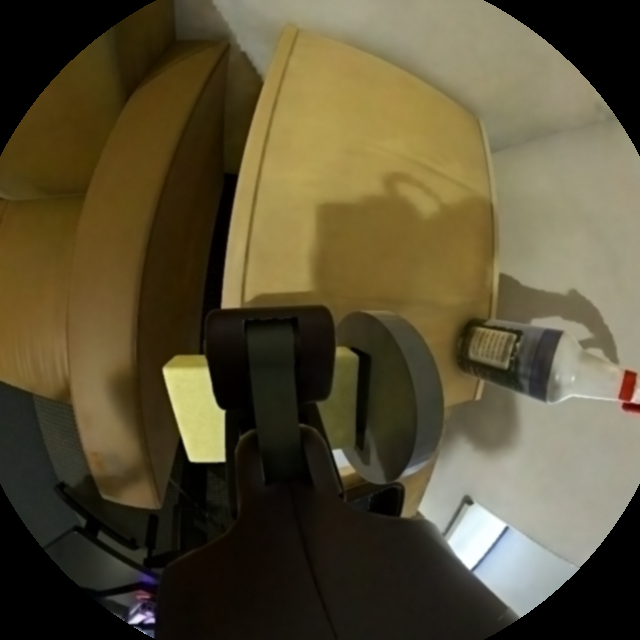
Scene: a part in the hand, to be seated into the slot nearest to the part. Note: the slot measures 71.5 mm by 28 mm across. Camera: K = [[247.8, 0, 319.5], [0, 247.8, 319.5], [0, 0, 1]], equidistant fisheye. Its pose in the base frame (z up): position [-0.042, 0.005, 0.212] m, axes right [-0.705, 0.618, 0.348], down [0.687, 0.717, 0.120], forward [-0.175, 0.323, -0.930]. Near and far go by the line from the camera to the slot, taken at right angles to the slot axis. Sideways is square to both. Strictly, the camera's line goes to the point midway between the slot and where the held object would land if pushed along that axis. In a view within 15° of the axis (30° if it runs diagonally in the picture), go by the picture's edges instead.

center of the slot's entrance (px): (357, 400)
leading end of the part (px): (352, 398)
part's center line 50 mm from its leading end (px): (276, 407)
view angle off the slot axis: 63.0°
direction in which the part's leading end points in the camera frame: [0.97, -0.05, 0.25]
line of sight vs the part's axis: 69.7°
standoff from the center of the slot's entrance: 0.0048 m
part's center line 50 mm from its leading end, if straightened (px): (277, 408)
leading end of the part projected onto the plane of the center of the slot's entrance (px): (358, 396)

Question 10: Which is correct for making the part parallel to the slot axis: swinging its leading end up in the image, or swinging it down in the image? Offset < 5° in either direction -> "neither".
neither

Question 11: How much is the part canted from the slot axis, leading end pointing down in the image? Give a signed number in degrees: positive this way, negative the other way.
1.0

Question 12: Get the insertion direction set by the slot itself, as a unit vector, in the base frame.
[-0.74, 0.67, 0.00]

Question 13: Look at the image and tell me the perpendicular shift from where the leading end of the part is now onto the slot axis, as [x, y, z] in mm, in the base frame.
[2.1, 2.4, -1.5]

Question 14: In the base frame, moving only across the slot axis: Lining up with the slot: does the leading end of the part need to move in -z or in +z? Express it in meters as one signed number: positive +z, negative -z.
-0.0015

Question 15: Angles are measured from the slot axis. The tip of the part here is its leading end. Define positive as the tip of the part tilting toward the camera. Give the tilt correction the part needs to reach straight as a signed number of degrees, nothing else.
-5.6

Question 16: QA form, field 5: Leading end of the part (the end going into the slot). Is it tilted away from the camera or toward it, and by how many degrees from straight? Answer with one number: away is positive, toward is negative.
-5.6°
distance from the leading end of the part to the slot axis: 0.0035 m
